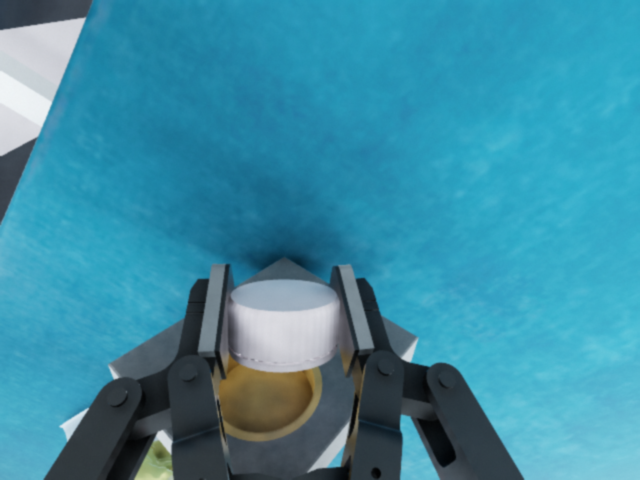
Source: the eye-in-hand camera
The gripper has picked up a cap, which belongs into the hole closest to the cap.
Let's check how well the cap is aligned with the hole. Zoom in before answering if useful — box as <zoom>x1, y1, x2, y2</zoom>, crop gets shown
<zoom>180, 200, 460, 480</zoom>
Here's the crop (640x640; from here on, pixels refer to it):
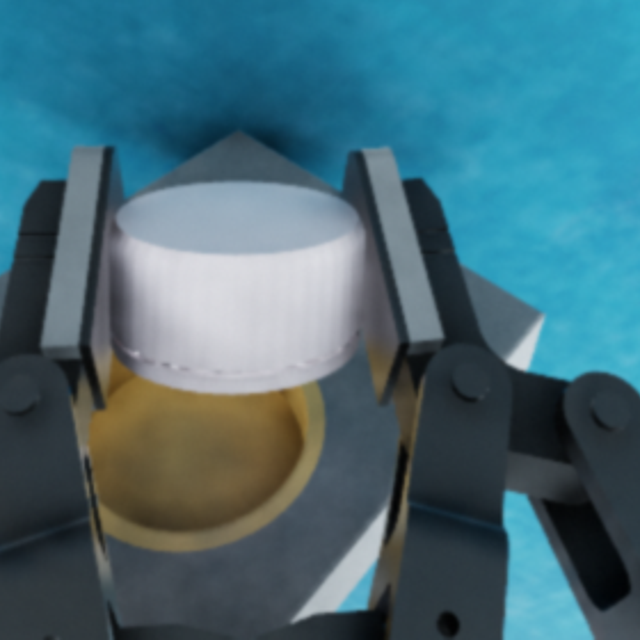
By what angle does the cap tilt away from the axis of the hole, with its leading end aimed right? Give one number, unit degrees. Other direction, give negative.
-1
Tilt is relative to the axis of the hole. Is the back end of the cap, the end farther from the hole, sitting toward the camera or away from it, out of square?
Away from it
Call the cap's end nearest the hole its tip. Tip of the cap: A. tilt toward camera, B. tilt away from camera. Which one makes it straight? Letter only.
B
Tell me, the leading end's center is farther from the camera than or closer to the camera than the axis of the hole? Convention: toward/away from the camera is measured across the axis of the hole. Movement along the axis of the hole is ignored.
closer
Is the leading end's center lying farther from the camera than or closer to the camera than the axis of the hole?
closer
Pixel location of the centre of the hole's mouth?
[191, 416]
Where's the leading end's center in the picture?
[237, 334]
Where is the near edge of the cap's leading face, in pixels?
[243, 397]
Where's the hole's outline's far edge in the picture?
[192, 323]
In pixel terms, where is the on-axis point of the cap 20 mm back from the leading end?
[238, 219]
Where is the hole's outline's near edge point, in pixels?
[190, 531]
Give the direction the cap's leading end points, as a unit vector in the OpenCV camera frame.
[-0.03, 0.99, 0.16]
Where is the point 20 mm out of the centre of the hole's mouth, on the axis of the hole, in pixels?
[189, 352]
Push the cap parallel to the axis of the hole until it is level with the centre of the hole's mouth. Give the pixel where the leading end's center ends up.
[235, 466]
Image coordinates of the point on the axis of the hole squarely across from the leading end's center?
[186, 283]
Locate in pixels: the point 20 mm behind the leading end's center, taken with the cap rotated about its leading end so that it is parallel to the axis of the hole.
[238, 248]
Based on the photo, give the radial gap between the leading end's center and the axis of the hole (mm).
14.5 mm
